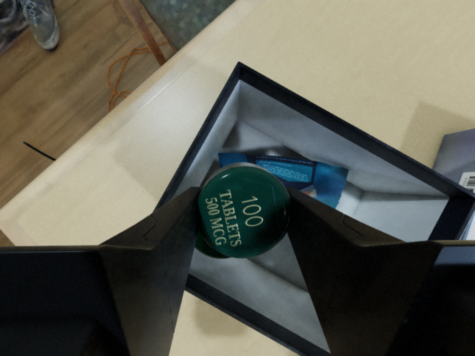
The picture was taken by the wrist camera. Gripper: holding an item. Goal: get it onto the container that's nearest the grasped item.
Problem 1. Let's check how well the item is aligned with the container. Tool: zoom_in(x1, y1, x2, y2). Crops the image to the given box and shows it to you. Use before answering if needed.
zoom_in(130, 130, 330, 330)
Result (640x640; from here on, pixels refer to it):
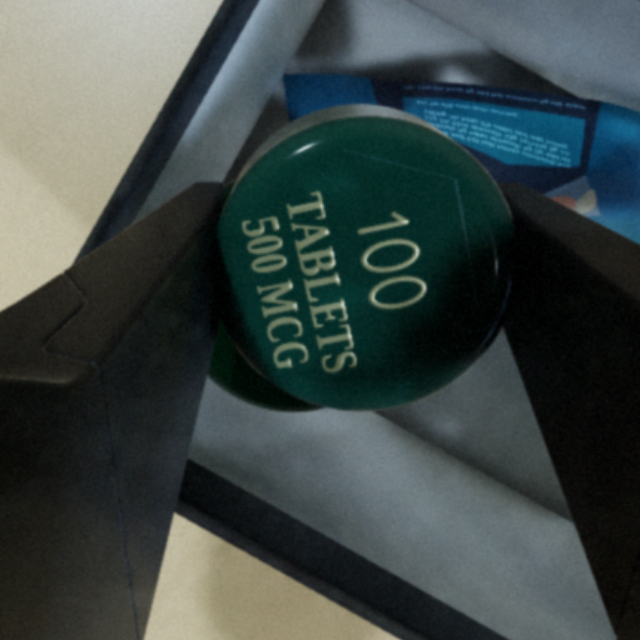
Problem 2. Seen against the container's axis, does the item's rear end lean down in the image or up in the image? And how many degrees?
11° down
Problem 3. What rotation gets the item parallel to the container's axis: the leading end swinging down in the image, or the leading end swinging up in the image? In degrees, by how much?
11° down
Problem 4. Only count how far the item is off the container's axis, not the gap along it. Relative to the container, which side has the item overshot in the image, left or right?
Right
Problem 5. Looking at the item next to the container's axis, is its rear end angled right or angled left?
Right
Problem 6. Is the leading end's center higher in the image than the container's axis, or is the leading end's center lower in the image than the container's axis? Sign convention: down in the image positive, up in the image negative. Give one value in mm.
-14.8
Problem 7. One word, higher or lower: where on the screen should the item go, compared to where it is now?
lower
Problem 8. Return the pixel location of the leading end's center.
[357, 233]
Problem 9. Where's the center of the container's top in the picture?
[286, 314]
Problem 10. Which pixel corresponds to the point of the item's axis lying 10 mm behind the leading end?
[362, 254]
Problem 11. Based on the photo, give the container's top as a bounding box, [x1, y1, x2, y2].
[194, 222, 378, 406]
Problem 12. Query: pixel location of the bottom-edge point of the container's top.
[286, 407]
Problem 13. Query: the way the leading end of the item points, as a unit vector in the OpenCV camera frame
[-0.06, -0.18, 0.98]
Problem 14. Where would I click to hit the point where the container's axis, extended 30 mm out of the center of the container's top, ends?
[272, 362]
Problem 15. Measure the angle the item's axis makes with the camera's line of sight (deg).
17
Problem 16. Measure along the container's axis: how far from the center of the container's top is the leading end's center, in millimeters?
Can't tell exactly from nearly end-on: probably 4 to 17 mm. A look from the side would help.
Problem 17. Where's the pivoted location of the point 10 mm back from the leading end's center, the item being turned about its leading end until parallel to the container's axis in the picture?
[359, 240]
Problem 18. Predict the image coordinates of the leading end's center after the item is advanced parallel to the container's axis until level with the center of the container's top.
[354, 225]
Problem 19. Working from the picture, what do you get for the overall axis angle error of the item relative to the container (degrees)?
11
